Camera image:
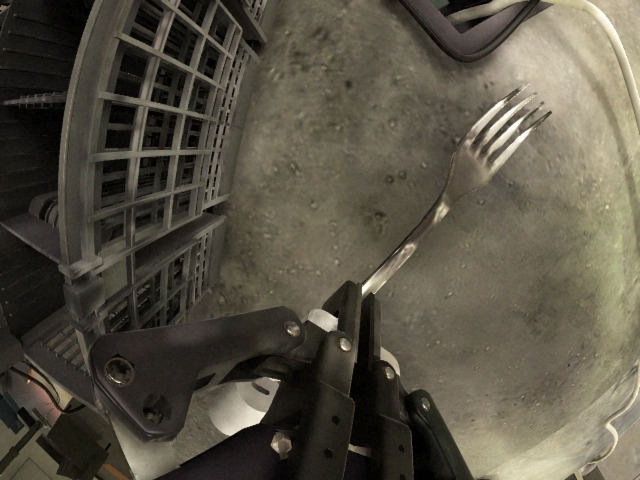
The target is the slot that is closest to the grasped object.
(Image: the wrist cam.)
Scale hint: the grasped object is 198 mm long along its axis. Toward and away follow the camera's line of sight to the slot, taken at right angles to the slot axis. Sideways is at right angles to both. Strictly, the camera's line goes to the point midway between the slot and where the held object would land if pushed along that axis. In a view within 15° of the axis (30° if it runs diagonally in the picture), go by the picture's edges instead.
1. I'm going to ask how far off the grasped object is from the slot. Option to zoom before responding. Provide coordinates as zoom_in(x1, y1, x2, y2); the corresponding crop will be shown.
zoom_in(210, 340, 310, 440)
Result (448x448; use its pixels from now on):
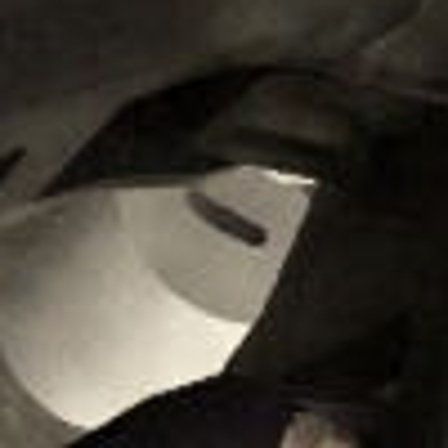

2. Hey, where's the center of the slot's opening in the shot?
(225, 220)

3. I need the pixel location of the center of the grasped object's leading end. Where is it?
(273, 174)

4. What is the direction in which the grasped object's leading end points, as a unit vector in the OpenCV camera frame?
[-0.62, 0.74, 0.28]

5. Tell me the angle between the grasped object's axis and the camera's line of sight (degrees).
46 degrees

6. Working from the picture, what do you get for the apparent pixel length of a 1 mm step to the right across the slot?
7.0

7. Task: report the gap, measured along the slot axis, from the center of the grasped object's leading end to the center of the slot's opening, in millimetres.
17.2 mm

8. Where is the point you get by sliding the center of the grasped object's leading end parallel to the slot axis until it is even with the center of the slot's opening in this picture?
(211, 231)

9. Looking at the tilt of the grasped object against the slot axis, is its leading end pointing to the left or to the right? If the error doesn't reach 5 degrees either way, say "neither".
neither

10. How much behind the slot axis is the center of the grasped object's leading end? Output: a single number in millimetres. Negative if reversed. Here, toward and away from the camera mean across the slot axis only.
-3.6

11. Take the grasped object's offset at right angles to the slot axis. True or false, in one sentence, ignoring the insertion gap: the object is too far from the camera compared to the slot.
False, it is not too far from the camera.
